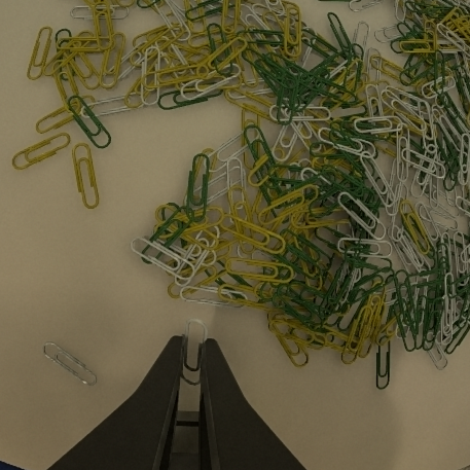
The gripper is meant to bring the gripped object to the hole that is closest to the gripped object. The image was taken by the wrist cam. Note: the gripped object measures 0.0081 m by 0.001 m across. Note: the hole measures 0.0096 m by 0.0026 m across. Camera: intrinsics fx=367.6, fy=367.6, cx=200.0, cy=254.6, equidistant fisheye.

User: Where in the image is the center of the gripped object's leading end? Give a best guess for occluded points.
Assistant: (190, 383)
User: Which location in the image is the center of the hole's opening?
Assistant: (185, 423)
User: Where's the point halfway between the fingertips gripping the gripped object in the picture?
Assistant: (192, 351)
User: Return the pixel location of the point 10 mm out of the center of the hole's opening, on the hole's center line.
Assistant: (186, 403)
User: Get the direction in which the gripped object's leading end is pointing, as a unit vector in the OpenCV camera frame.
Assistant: [-0.07, 0.85, 0.52]
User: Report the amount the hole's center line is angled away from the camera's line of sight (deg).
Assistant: 42
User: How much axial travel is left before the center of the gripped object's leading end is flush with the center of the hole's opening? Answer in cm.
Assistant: 1.6 cm
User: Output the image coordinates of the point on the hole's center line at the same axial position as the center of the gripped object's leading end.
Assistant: (187, 391)
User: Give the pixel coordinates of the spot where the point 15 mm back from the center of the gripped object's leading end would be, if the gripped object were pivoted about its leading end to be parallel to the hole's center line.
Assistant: (192, 347)
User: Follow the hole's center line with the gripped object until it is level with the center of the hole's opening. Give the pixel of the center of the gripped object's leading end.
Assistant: (187, 416)
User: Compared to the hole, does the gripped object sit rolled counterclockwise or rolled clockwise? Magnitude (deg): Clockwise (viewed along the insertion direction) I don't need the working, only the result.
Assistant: 25° clockwise
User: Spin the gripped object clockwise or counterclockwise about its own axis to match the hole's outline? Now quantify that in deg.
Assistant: 25° counterclockwise
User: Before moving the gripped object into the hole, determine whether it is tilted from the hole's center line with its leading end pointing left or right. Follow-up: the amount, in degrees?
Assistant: 0°
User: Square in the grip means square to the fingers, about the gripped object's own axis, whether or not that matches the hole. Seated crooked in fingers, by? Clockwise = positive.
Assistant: +22°
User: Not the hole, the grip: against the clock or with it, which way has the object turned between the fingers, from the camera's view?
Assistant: with
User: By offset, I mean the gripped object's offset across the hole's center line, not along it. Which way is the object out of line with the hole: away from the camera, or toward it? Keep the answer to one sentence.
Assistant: It is out of line away from the camera.
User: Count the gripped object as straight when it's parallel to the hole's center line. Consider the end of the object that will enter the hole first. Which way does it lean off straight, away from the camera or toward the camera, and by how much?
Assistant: Away from the camera, 10°
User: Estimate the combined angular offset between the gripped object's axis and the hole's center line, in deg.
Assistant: 10
